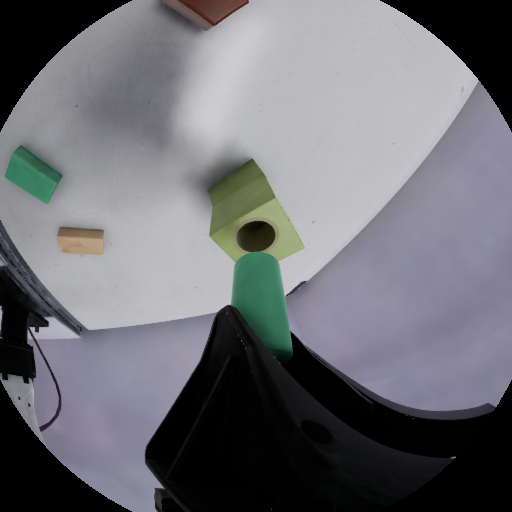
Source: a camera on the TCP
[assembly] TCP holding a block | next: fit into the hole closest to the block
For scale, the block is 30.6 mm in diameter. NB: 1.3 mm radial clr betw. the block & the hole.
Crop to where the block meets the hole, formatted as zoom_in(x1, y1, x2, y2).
zoom_in(140, 140, 350, 350)
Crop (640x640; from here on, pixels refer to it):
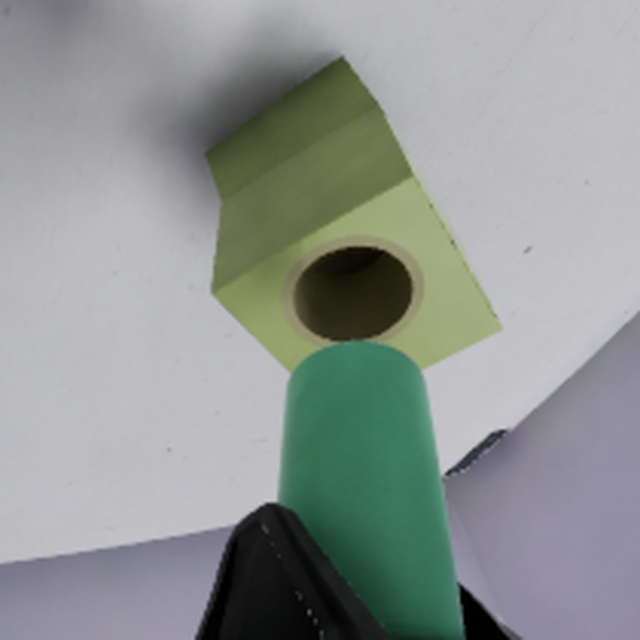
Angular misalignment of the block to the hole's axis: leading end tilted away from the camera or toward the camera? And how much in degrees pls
Away, 3.6 degrees
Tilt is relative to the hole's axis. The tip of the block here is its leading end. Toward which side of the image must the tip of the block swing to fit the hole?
Left
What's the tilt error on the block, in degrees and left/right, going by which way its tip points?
5.0° right
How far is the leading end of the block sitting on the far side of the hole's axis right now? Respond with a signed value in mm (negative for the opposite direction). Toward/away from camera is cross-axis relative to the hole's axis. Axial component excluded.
-6.2
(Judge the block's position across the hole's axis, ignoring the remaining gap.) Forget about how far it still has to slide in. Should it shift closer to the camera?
No
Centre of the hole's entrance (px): (353, 297)
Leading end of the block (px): (356, 391)
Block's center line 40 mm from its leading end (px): (362, 551)
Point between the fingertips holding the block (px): (379, 540)
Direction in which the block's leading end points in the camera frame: [-0.02, -0.64, 0.77]
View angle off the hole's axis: 38.0 degrees
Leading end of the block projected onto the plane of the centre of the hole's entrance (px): (337, 281)
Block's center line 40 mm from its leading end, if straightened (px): (384, 555)
